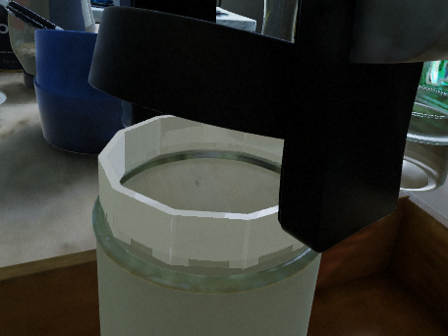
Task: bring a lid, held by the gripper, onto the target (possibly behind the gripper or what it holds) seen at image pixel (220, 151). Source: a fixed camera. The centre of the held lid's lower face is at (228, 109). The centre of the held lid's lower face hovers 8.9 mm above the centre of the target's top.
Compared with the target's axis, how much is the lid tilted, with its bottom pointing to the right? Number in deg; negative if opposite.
-8
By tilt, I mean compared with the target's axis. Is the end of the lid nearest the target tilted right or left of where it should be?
left
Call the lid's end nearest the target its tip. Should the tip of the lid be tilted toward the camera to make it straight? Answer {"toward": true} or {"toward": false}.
{"toward": false}
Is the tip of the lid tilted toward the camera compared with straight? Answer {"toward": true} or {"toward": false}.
{"toward": true}
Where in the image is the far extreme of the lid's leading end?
(226, 96)
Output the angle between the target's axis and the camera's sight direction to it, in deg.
64
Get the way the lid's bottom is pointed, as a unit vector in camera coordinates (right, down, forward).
[-0.23, 0.97, 0.10]
